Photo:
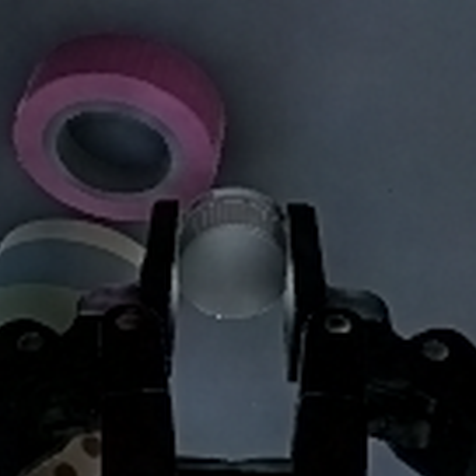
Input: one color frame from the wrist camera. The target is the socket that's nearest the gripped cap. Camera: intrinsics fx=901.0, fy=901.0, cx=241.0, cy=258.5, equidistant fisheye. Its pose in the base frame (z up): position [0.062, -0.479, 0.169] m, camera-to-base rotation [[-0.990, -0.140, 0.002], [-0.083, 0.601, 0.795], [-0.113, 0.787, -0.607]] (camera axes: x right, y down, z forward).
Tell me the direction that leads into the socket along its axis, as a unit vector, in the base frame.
[0.00, 0.00, -1.00]

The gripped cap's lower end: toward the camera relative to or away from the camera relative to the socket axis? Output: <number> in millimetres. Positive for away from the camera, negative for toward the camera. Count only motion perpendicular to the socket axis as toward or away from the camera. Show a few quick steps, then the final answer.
Leading end at (233, 236), socket at (112, 154)
Gap along the axis ≈ 16.4 mm
Pushed straight in, it lands at (240, 186)
Its miss has a component of 4.0 px away from the camera
Scale that way ≈ 2.71 px/mm
Offset = 4.0 / 2.71 = 1.5 mm
So: 1.5

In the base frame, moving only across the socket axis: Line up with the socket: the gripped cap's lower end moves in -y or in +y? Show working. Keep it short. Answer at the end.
Move right ≈ -32.8 mm, along [-0.99, 0.12, 0.00]
Move away from the camera ≈ -1.5 mm, along [0.12, 0.99, 0.00]
y: -32.8 × 0.12 + -1.5 × 0.99 = -5.4 mm
So: -y

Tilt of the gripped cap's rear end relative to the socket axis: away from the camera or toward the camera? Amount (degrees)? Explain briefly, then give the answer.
If it were straight, the gripped cap would be seen about 51° from end-on
It's seen about 31° from end-on
Its rear end leans 51 - 31 = 20° toward the camera, so its leading end points away from the camera
So: toward, 20°

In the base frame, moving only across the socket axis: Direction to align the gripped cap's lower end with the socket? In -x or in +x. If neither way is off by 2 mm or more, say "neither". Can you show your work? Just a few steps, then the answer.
Move right ≈ -32.8 mm, along [-0.99, 0.12, 0.00]
Move away from the camera ≈ -1.5 mm, along [0.12, 0.99, 0.00]
x: -32.8 × -0.99 + -1.5 × 0.12 = 32.3 mm
So: +x

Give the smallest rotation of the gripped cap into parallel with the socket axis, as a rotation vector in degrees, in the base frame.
[-20, 5, 0]
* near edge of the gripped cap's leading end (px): (245, 186)
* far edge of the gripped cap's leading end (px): (221, 283)
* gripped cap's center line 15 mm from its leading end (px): (233, 271)
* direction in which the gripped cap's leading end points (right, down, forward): [-0.01, -0.54, 0.84]
